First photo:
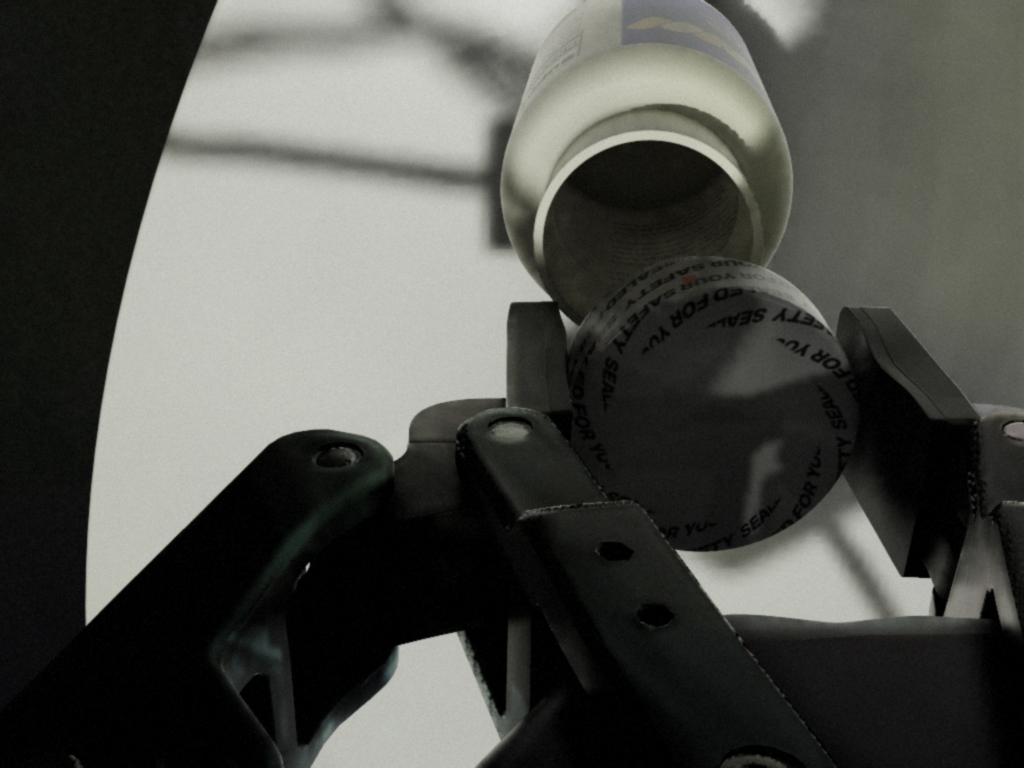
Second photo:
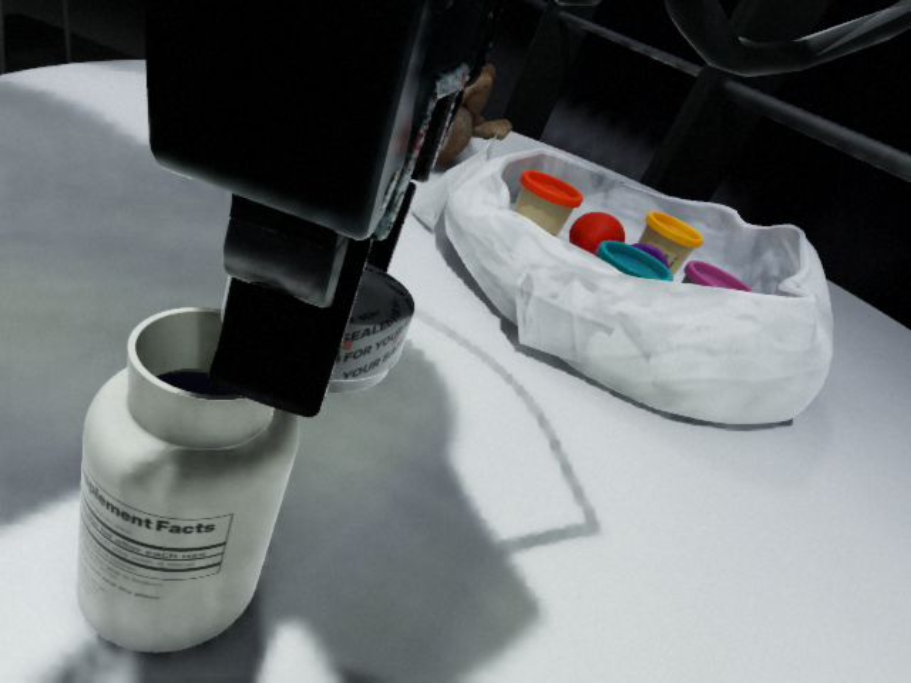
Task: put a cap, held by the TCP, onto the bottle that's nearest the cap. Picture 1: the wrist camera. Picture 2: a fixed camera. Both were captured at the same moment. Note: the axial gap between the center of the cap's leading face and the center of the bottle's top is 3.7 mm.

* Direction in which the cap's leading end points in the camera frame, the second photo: [-0.32, 0.86, 0.41]
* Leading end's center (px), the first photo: (692, 374)
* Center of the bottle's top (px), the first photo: (646, 243)
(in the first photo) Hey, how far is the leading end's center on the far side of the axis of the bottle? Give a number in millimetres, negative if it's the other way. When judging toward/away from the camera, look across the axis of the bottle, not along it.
19.7
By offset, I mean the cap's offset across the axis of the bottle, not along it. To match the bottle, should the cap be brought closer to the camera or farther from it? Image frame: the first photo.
Closer
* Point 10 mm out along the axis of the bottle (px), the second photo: (220, 311)
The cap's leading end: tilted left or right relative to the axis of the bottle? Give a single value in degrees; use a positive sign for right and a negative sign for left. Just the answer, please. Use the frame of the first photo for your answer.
-6
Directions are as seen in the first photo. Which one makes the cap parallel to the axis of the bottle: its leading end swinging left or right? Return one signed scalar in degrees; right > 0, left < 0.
6
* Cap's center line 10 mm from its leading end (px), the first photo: (704, 404)
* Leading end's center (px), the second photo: (310, 347)
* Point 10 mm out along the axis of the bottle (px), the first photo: (648, 270)
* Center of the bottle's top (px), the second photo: (213, 348)
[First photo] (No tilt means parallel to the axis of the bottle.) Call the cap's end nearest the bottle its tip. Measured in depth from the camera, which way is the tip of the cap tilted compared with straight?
Away from the camera
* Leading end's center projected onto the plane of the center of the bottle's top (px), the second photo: (306, 360)
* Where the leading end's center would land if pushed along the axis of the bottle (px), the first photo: (691, 363)
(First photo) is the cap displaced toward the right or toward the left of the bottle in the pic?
toward the right
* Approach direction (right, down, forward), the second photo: [-0.35, 0.80, 0.50]
